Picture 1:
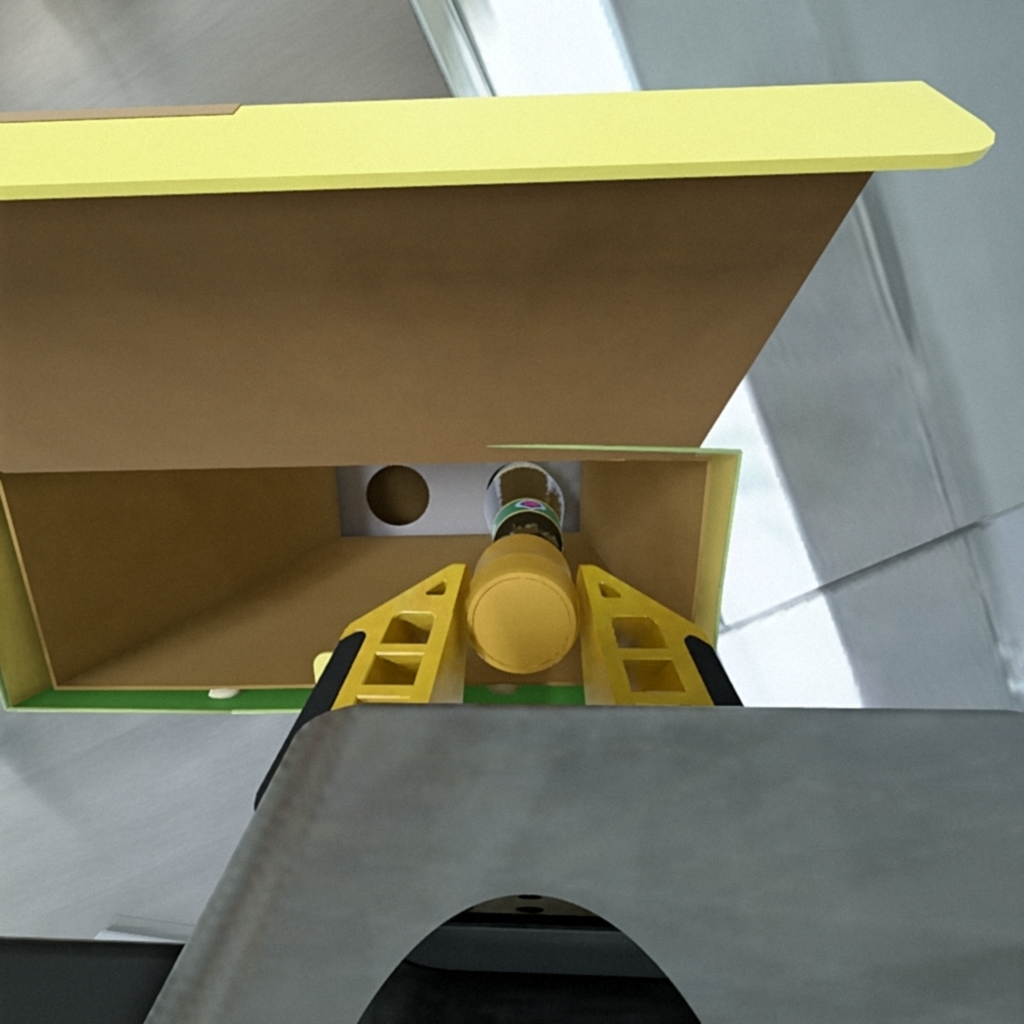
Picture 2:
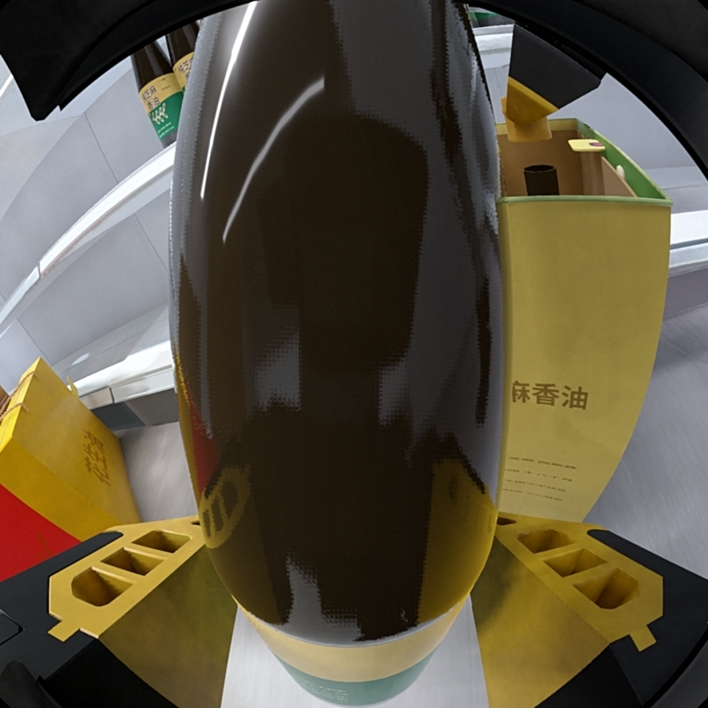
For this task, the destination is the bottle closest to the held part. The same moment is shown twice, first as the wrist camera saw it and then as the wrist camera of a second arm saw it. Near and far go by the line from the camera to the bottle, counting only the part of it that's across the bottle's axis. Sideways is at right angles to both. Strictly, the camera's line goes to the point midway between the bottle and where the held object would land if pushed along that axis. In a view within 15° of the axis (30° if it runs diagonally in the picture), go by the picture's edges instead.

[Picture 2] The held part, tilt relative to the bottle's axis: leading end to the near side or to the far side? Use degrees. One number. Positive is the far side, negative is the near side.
1
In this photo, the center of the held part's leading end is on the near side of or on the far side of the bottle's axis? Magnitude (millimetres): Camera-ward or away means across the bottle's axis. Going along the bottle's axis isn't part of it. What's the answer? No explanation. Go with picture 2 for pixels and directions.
3.3 mm to the near side
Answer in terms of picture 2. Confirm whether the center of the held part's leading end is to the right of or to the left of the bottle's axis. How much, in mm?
2.6 mm left
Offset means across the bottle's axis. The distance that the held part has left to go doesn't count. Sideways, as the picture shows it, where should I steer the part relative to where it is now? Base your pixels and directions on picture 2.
Further right
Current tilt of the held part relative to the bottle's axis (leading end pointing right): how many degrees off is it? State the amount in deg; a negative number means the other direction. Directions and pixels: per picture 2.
-1
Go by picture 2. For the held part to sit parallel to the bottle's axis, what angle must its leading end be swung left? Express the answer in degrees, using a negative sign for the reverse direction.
-1
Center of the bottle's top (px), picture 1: [529, 564]
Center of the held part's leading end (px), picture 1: [522, 579]
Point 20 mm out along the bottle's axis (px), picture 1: [531, 581]
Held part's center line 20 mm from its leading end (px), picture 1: [521, 603]
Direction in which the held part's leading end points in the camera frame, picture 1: [0.03, -0.19, 0.98]
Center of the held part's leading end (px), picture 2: [530, 138]
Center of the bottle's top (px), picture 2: [538, 168]
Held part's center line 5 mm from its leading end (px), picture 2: [528, 131]
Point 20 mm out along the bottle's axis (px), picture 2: [534, 143]
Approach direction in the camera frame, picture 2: [0.34, 0.74, 0.58]
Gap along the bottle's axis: 25.0 mm
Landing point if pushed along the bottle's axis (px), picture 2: [535, 169]
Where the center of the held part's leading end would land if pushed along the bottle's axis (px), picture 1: [521, 558]
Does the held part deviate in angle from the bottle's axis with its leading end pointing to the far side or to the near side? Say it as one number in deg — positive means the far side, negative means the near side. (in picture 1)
-1
